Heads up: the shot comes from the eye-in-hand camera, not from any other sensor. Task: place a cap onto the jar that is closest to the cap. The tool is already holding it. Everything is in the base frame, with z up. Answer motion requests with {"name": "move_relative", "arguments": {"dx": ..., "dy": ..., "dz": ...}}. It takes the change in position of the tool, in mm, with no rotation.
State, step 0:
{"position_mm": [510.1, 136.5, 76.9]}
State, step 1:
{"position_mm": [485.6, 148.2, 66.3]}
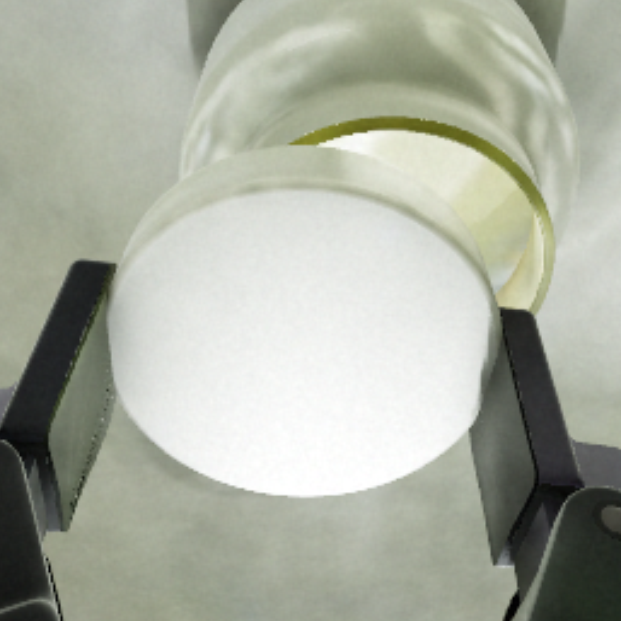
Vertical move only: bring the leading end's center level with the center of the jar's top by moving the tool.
{"name": "move_relative", "arguments": {"dx": 0.0, "dy": 0.0, "dz": -5.6}}
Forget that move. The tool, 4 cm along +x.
{"name": "move_relative", "arguments": {"dx": 40.0, "dy": 0.0, "dz": 0.0}}
